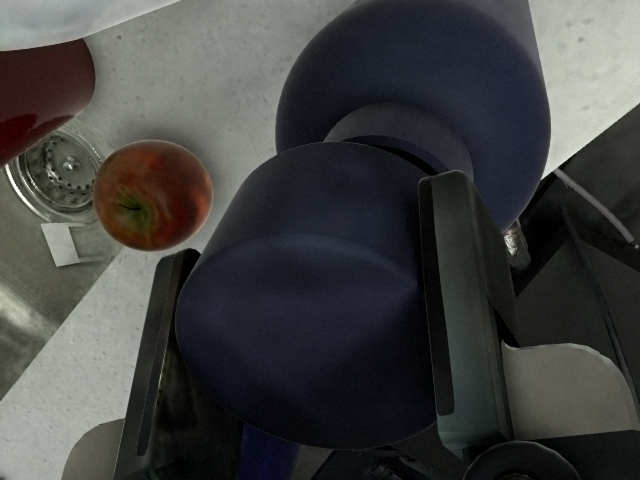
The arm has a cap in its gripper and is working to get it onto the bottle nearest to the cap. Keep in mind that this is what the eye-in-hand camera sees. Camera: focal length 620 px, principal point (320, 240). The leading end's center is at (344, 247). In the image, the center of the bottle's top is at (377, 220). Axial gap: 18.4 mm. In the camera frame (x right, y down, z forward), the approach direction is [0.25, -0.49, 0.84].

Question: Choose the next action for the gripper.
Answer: Swing the cap's rear end 5 degrees to the left and 4 degrees nearer to the camera, pivoting on its leading end. Move the cap 3.9 mm to the right and 2.8 mm further from the camera. Then slide it straight on.

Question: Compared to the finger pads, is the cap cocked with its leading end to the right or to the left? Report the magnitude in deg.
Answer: 0 degrees

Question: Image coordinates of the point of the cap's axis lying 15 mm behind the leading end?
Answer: (329, 302)

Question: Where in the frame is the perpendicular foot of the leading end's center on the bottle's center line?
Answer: (360, 267)

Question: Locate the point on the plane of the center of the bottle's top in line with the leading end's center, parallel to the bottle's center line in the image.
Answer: (363, 202)
